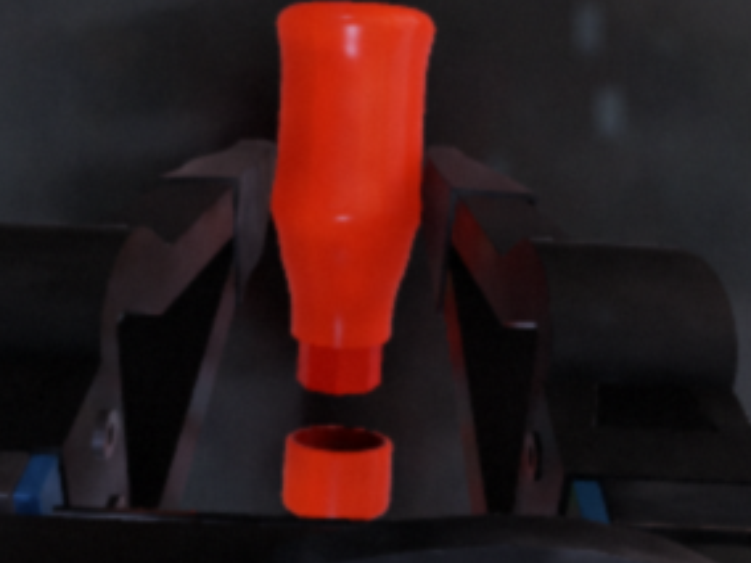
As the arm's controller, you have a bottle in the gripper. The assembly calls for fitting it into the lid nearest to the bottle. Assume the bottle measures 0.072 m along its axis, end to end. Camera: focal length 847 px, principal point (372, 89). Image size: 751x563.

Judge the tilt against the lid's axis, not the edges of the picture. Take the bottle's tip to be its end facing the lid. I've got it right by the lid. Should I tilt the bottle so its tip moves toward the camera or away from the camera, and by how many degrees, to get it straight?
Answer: Tip toward the camera, 7.4°

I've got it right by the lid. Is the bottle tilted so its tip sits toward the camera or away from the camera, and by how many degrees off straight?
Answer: Tip away from the camera, 7.4°

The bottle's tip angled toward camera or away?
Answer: away
